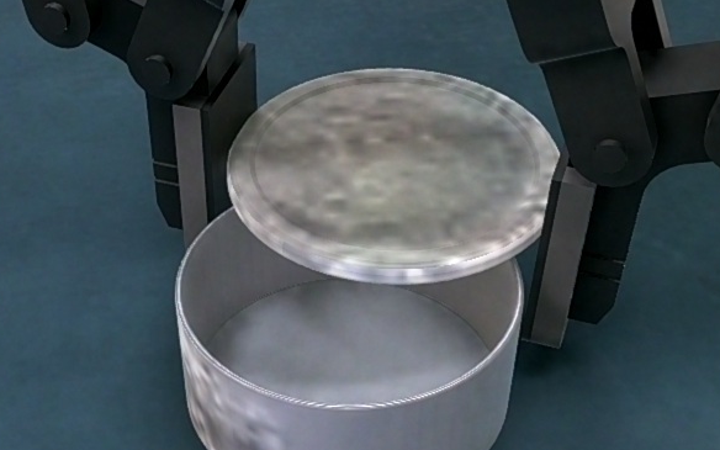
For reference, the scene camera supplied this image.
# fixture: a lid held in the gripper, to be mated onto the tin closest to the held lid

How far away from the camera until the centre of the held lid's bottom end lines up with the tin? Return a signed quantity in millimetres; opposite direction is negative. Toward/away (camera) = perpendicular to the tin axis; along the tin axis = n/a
-25.2
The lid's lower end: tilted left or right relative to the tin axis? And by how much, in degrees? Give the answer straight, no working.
left, 1 deg
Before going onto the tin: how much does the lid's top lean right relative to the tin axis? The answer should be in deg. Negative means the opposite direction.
1
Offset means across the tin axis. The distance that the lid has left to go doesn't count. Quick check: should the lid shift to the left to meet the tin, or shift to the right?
It should shift to the left.
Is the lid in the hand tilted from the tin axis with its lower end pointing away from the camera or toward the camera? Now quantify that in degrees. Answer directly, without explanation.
away, 1 deg
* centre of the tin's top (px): [347, 280]
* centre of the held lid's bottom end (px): [392, 173]
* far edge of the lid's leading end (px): [393, 81]
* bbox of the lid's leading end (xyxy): [227, 81, 561, 285]
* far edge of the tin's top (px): [352, 174]
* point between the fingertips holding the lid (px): [381, 263]
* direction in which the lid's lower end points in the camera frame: [0.05, 0.69, 0.72]
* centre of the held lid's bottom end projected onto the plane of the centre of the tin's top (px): [391, 187]
